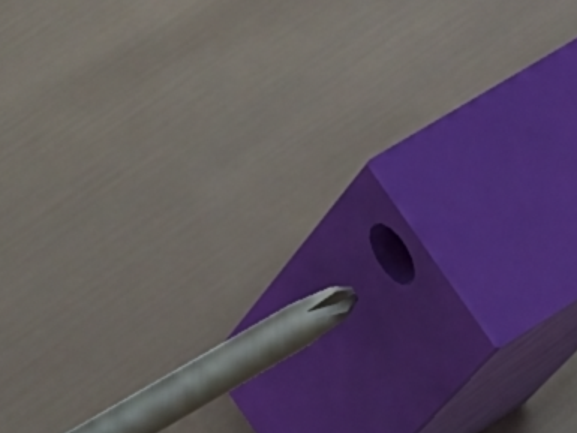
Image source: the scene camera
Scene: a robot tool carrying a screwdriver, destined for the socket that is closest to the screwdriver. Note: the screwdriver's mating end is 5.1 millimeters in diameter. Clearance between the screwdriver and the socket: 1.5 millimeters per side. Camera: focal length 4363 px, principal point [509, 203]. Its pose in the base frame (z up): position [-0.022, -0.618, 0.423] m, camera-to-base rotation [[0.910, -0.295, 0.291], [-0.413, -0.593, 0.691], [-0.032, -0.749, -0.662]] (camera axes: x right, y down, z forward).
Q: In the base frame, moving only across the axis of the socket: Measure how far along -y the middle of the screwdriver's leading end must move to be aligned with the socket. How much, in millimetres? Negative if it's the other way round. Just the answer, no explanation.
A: -1.4
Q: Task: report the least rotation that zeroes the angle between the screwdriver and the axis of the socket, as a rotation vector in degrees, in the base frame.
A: [0, -1, 1]
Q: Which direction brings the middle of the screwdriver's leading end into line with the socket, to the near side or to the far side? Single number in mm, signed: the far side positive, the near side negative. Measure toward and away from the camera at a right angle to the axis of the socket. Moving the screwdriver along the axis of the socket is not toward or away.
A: 0.4
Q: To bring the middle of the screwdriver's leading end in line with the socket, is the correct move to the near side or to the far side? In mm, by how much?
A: far side, 0.4 mm
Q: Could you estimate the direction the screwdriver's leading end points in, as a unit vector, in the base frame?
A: [0.96, 0.28, -0.01]
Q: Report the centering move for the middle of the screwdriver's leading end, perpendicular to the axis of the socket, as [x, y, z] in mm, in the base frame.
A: [-0.4, 1.4, 0.8]
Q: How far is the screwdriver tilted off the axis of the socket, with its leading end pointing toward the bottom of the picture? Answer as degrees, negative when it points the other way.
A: 1.1
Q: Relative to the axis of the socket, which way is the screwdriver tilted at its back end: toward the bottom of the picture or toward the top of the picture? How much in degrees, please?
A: up, 1.1°
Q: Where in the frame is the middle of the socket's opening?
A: [392, 254]
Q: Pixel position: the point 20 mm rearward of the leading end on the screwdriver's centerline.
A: [218, 371]
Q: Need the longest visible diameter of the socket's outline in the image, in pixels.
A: 71 px
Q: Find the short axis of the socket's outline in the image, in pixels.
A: 32 px
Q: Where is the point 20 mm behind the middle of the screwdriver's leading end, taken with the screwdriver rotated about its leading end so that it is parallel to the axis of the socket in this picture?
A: [220, 374]
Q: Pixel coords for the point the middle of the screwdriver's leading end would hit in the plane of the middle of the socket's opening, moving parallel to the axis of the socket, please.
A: [400, 265]
